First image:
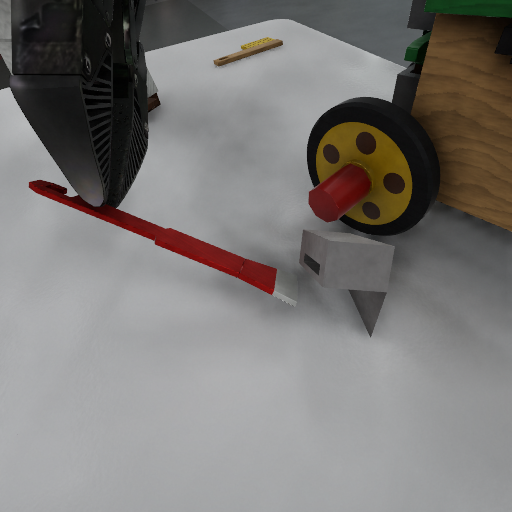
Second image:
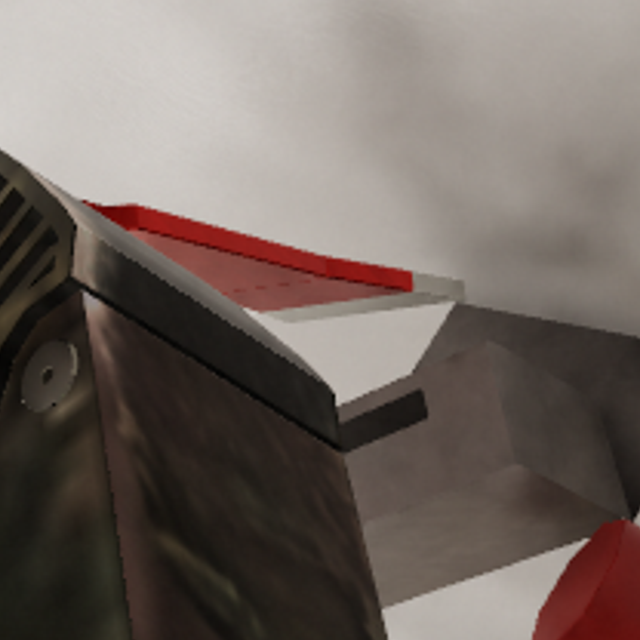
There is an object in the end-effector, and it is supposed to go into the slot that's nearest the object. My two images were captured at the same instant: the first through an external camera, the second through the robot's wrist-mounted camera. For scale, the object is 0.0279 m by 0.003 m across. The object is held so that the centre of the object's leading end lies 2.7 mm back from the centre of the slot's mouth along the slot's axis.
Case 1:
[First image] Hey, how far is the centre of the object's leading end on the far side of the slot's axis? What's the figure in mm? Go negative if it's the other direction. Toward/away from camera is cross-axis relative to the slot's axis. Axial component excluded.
15.1
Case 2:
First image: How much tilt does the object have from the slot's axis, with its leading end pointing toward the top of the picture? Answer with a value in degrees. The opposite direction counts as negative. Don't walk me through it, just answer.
-18
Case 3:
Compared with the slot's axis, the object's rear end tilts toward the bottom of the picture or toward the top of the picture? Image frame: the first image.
Up
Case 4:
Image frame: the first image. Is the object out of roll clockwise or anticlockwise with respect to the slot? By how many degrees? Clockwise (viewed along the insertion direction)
15° clockwise
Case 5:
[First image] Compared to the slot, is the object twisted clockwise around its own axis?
Yes
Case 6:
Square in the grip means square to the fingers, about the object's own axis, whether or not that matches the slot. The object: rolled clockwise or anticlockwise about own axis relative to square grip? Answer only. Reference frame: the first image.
Clockwise
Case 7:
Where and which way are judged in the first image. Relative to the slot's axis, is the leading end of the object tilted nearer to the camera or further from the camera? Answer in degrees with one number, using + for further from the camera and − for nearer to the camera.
-1
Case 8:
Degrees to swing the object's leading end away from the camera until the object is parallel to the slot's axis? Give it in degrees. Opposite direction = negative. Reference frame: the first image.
1
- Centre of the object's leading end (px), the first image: (296, 290)
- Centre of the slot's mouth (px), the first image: (311, 263)
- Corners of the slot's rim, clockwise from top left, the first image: (304, 252), (320, 264), (318, 275), (303, 261)
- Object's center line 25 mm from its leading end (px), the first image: (250, 271)
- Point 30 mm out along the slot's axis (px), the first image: (246, 257)
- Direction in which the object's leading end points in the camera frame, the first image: [0.92, 0.38, 0.04]
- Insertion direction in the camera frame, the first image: [0.99, 0.08, 0.07]
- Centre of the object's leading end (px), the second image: (373, 302)
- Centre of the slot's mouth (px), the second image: (339, 439)
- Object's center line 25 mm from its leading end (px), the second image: (284, 280)
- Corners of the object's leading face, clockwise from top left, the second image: (286, 304), (464, 279), (467, 300), (288, 323)
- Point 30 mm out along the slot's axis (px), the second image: (198, 370)
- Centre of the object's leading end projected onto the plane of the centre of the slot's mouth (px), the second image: (384, 308)
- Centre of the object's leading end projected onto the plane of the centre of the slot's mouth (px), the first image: (301, 290)
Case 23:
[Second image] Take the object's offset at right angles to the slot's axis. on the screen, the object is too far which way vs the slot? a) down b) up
b
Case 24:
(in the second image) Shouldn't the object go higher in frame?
No
